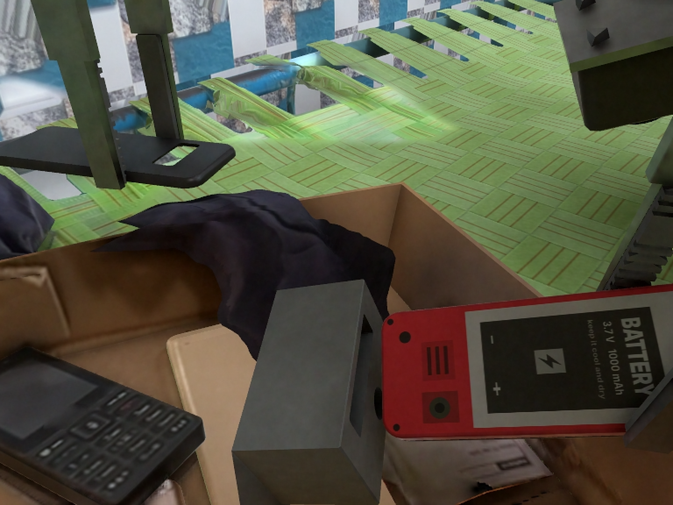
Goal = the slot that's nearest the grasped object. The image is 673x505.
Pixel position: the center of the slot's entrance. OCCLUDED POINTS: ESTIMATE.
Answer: [362, 372]

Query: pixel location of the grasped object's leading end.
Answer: [385, 376]

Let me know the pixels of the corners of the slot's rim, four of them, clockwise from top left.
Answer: [363, 312], [373, 332], [360, 438], [348, 420]

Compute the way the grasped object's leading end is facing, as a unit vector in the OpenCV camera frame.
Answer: [-0.93, 0.14, 0.34]

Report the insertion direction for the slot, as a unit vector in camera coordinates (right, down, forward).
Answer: [-0.93, 0.14, 0.33]

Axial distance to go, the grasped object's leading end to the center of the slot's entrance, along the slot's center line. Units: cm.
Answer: 0.78 cm

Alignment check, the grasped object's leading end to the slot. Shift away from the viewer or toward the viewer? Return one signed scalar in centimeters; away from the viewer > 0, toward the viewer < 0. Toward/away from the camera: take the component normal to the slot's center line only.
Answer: -0.36

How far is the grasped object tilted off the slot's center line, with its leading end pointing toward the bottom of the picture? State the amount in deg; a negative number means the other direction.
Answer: -0.3

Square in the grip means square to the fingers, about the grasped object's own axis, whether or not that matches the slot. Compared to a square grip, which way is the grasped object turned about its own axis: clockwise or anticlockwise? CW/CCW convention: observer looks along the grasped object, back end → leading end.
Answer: anticlockwise

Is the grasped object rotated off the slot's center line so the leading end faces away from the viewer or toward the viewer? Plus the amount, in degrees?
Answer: away, 0.5°

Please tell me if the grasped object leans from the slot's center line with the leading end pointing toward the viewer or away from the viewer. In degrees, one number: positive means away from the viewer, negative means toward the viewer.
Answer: 0.5

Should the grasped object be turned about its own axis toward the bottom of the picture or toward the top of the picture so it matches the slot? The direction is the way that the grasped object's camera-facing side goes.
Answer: up

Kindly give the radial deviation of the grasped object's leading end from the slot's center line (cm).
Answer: 0.42 cm
